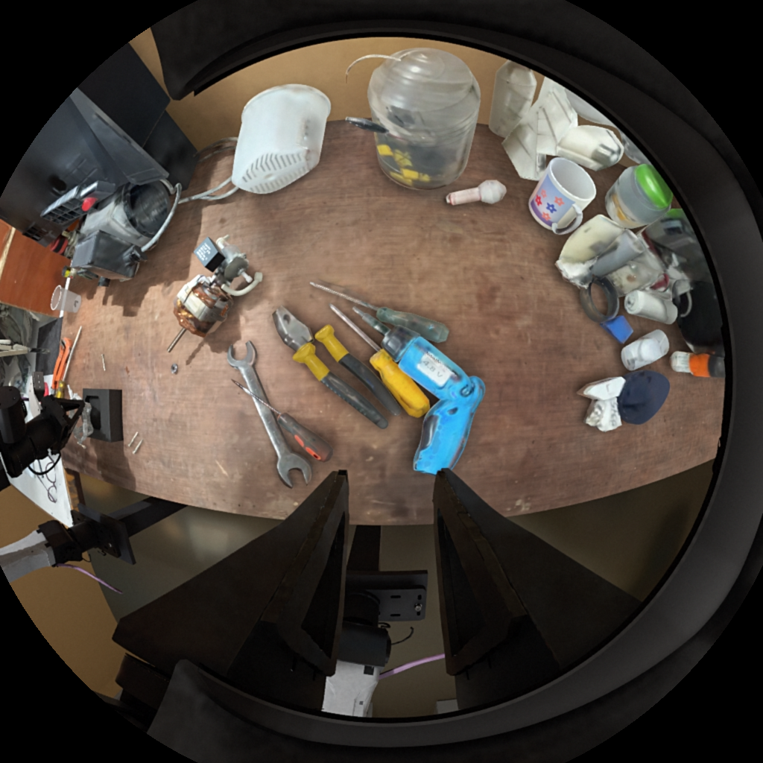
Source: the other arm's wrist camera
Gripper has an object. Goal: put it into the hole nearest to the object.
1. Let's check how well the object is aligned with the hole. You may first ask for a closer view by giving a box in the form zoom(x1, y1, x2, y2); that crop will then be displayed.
zoom(10, 370, 110, 470)
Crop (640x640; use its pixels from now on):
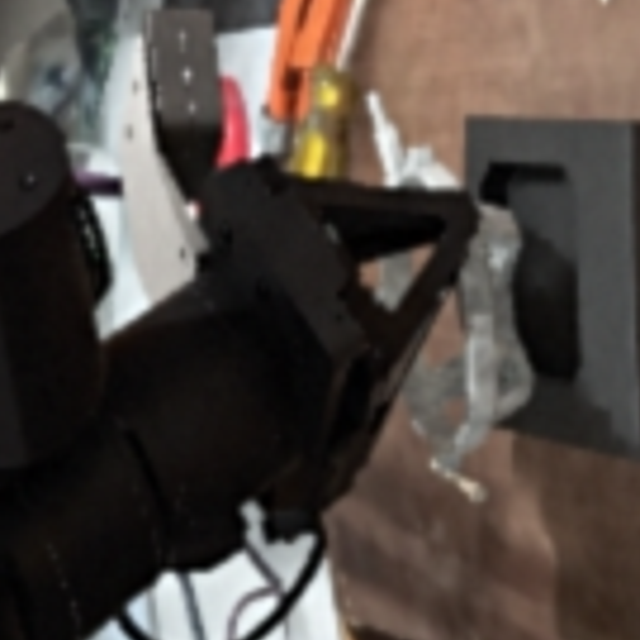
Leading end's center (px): (494, 301)
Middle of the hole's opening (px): (527, 272)
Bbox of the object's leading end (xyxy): [457, 203, 537, 405]
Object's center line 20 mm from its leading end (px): (445, 308)
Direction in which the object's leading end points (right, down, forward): [0.15, -0.03, 0.99]
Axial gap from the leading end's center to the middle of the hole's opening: 7.6 mm
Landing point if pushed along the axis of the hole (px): (512, 300)
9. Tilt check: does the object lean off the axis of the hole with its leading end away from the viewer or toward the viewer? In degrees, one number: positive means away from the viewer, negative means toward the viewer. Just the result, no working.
-8
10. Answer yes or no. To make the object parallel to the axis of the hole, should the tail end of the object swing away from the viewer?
No
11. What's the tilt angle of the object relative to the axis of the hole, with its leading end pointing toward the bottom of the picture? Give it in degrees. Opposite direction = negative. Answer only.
-3
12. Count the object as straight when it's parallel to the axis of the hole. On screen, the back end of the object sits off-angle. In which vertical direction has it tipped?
Down
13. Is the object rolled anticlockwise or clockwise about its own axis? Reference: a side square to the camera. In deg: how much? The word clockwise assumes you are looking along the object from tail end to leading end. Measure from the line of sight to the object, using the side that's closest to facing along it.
Clockwise, 7°
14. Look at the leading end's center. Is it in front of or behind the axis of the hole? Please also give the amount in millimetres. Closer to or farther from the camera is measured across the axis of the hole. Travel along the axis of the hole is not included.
Can't tell exactly from this view: probably between 10.0 mm behind and 24.0 mm behind. I'd look again from closer, or from another side.
